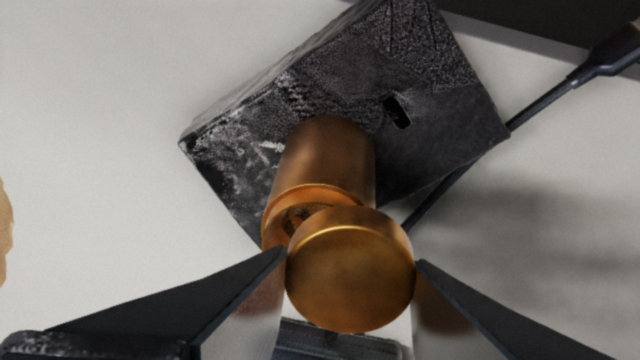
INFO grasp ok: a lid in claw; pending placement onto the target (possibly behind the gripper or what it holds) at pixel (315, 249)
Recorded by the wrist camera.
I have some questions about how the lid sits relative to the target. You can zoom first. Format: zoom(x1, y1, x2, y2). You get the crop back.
zoom(200, 30, 530, 360)
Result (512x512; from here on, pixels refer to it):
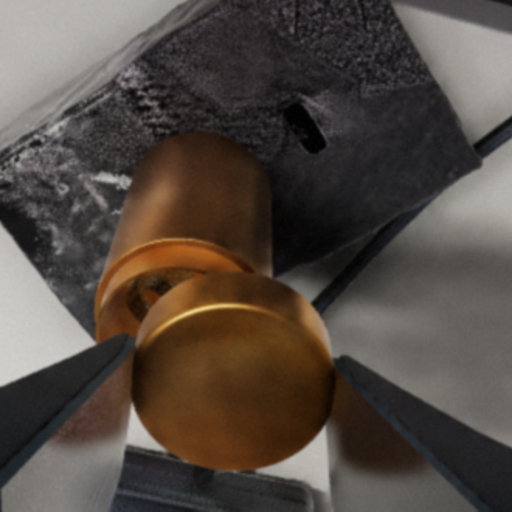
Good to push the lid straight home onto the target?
No. Tilt the lid's rear end 3° away from the viewer, pivoting on its leading end. Move the lid 9.6 mm to the left and 2.7 mm away from the viewer. Then slide it straight on.
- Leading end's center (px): [232, 356]
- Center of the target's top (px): [179, 340]
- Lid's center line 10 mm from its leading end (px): [232, 390]
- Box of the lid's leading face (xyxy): [136, 270, 331, 436]
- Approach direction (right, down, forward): [0.08, -0.47, 0.88]
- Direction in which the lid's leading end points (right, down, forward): [0.06, -0.43, 0.90]
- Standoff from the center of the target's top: 7.1 mm
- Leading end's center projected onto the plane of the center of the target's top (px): [234, 333]
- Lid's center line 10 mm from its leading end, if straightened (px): [230, 393]
